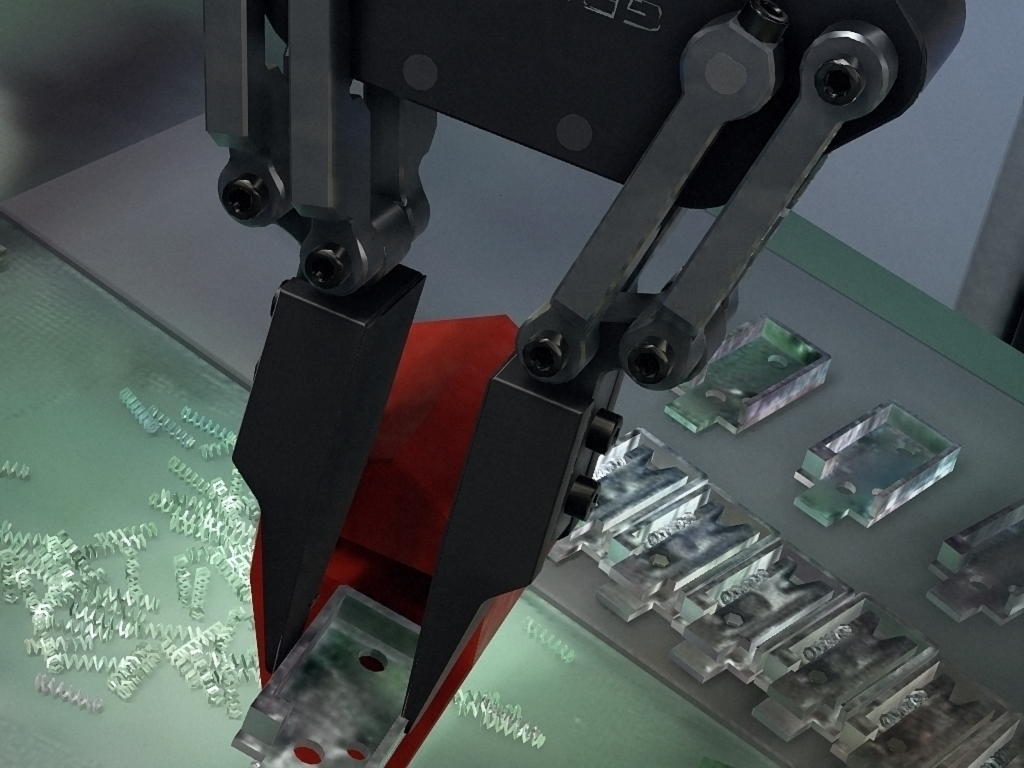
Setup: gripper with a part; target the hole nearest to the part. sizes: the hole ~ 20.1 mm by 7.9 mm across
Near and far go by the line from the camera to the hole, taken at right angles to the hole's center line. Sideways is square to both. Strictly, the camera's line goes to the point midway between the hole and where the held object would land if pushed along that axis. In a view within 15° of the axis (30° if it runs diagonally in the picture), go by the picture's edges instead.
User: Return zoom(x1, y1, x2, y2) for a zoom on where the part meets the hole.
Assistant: zoom(260, 418, 610, 768)
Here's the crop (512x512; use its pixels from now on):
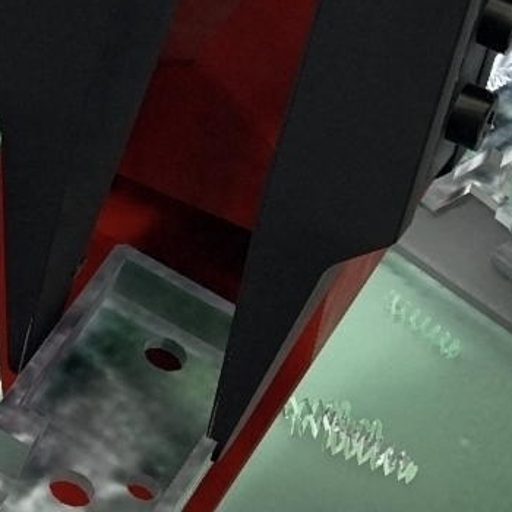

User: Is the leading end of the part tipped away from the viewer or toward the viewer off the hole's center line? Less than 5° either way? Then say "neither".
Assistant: neither

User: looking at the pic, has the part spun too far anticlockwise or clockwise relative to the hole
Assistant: clockwise

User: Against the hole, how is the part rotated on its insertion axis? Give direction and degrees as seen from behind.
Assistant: Clockwise 9°

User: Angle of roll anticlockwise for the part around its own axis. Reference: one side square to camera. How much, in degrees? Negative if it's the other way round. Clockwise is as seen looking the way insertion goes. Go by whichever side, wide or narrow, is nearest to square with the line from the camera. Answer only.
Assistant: +8

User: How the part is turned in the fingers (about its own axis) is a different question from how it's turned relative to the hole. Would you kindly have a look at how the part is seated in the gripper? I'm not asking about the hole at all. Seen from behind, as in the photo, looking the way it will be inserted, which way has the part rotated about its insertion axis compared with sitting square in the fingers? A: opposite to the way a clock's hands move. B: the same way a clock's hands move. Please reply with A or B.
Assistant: B

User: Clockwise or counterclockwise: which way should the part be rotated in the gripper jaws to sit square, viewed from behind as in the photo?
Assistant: Counterclockwise

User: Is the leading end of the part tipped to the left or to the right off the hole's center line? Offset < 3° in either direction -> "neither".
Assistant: neither

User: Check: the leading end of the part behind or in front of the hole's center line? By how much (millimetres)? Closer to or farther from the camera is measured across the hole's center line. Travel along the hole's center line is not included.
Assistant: Behind, 1.9 mm

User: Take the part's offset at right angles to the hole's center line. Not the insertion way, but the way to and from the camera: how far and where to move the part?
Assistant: 1.9 mm closer to the camera

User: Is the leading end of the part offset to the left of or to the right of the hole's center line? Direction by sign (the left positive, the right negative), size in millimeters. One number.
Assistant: -7.5

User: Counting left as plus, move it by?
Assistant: 7.5 mm

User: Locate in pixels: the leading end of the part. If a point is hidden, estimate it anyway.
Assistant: (193, 309)

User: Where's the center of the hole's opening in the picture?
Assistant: (158, 224)

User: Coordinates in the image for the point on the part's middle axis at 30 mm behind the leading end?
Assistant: (60, 500)

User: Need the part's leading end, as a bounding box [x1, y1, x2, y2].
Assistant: [100, 239, 289, 379]

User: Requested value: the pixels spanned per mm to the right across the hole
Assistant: 10.4

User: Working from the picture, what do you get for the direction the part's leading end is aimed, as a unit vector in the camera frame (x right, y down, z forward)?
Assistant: [0.37, -0.50, 0.78]

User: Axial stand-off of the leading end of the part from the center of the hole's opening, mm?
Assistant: 4.7 mm

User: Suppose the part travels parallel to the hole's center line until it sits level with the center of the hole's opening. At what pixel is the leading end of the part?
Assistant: (213, 281)
